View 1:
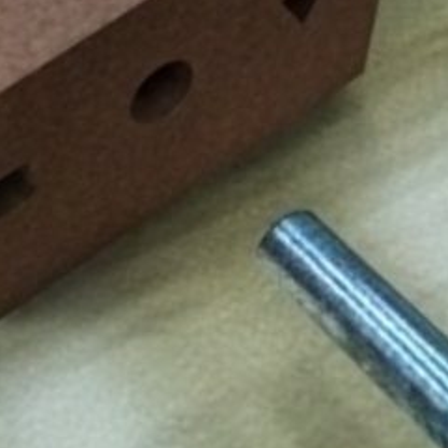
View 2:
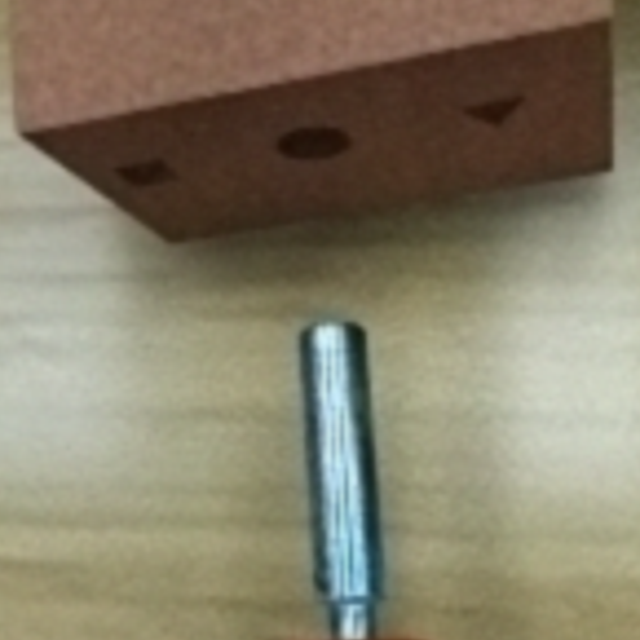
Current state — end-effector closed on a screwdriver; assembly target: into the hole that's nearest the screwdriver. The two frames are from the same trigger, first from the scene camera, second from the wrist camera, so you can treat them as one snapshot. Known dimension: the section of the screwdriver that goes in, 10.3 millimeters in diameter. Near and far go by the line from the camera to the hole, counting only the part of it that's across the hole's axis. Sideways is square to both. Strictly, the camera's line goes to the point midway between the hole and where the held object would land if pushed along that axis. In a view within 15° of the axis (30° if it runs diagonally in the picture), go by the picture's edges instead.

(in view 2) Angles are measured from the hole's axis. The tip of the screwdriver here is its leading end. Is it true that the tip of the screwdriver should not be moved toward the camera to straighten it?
No
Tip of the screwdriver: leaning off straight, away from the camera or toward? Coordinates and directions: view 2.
Away
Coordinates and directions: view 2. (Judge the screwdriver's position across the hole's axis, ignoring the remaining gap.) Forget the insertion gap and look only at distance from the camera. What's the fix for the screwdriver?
Move it toward the camera.
